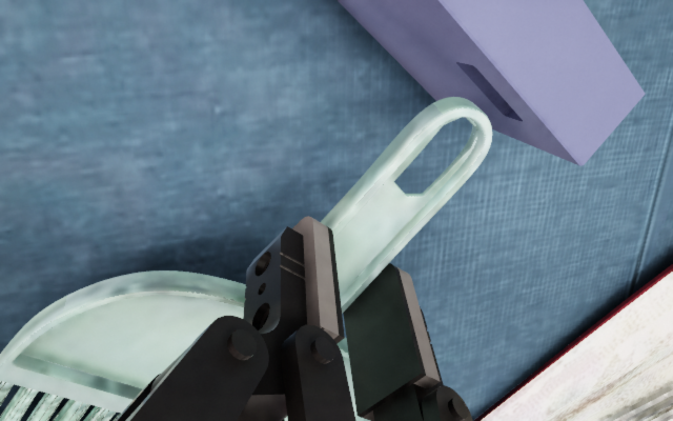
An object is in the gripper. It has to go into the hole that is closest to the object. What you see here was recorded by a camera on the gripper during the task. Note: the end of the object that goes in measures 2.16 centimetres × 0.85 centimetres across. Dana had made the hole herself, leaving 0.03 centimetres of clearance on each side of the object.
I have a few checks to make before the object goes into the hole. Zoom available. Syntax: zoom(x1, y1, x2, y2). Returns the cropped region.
zoom(220, 30, 570, 380)
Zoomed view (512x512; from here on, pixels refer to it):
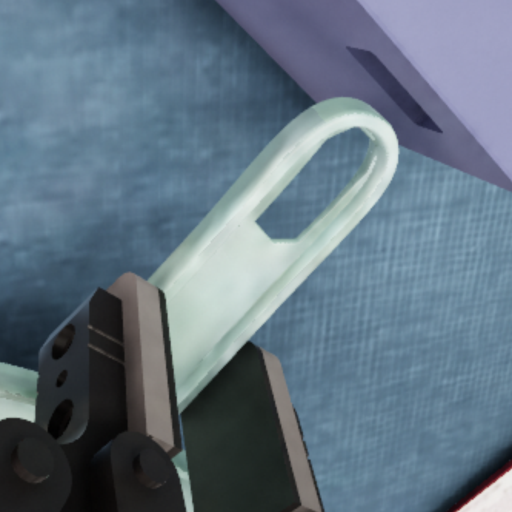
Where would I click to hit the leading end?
(378, 112)
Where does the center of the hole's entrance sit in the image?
(395, 90)
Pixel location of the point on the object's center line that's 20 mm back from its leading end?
(299, 200)
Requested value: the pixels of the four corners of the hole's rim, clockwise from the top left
(342, 44), (372, 52), (446, 135), (414, 123)
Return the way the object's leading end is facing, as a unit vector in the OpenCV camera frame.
[0.62, -0.72, -0.31]
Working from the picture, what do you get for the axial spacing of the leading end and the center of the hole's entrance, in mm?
5
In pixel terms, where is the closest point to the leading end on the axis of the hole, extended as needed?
(377, 111)
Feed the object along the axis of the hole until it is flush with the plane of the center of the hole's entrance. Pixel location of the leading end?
(395, 91)
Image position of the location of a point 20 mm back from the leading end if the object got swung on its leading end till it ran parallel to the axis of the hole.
(302, 203)
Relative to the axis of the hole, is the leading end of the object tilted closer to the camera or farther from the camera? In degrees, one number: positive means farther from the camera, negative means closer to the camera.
-12.8
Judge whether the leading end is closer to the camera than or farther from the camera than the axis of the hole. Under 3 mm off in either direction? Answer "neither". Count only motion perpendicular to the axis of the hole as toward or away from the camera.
neither
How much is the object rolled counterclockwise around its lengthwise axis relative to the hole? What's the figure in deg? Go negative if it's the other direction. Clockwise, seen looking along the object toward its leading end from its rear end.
0.0
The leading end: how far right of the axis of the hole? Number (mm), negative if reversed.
0
